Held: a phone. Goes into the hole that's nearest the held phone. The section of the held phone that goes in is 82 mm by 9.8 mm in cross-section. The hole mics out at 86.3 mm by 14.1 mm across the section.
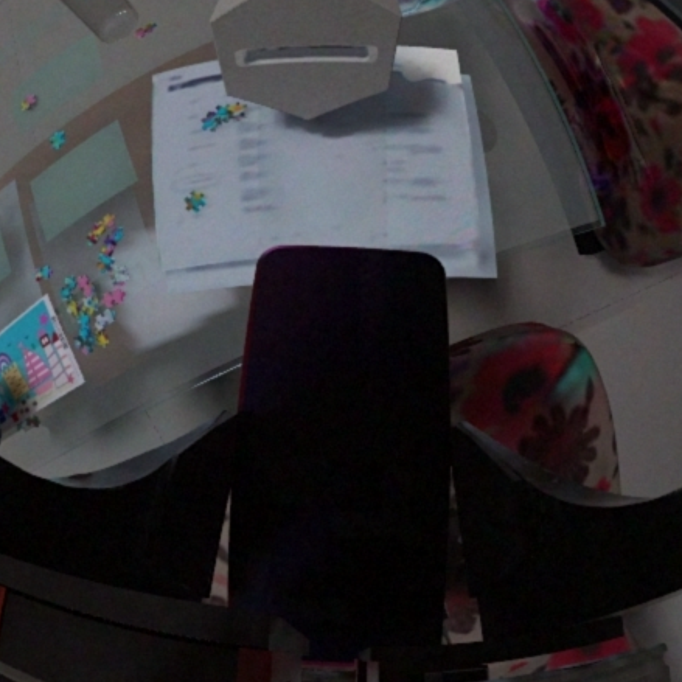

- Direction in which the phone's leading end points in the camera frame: [0.04, -0.98, 0.21]
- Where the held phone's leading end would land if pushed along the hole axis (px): [341, 41]
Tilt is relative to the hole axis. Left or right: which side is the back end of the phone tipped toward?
Left
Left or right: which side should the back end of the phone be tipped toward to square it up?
Right
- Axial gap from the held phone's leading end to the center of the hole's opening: 171.7 mm
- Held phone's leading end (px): [352, 250]
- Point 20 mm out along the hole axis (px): [305, 68]
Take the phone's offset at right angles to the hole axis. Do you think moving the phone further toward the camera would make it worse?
Yes
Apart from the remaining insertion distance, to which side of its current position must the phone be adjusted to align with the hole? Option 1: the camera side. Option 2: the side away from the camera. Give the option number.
2
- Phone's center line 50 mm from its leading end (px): [346, 356]
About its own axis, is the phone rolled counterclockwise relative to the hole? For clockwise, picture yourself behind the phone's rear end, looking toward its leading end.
Yes
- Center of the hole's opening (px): [306, 53]
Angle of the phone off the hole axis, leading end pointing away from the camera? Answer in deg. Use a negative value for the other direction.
5
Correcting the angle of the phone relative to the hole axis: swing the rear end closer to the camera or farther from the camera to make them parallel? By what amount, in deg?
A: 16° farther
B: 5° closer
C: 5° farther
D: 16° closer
C
